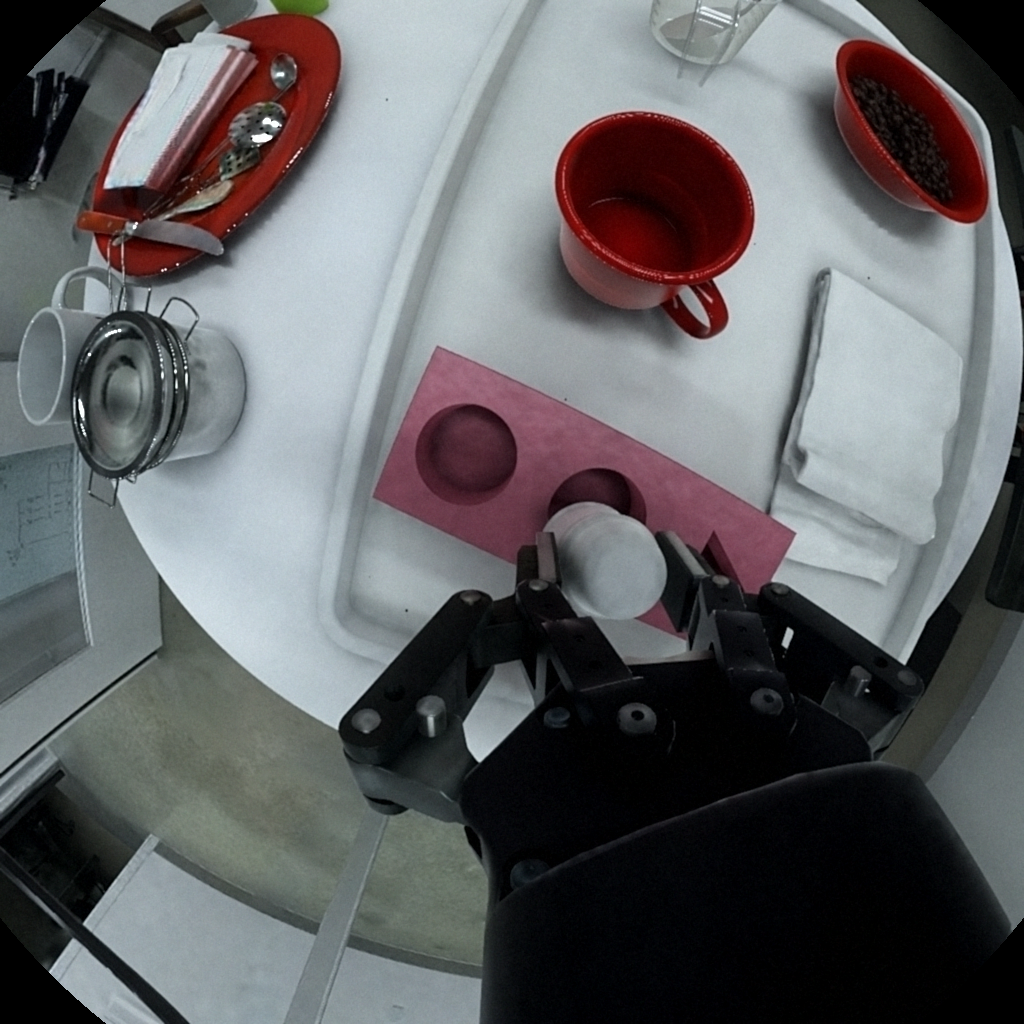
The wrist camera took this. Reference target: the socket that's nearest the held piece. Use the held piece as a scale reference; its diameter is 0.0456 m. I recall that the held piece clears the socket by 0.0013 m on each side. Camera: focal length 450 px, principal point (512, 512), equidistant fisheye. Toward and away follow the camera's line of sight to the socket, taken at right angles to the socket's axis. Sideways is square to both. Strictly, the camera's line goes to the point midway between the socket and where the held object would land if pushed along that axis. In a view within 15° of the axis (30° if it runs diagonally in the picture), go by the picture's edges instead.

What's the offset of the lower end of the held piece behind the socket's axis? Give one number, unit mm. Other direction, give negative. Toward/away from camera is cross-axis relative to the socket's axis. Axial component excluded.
9.4
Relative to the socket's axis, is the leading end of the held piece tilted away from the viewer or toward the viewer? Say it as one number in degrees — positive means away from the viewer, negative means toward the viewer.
10
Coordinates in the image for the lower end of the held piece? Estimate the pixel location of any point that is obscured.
(587, 551)
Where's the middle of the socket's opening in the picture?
(597, 518)
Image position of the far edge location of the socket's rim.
(617, 561)
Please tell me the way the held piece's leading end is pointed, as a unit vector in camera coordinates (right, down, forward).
[0.00, -0.02, 1.00]
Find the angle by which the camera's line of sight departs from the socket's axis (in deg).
16 degrees
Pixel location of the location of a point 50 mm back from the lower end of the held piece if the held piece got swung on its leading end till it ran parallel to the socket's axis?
(603, 595)
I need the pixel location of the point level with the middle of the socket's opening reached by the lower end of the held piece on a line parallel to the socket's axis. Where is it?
(584, 544)
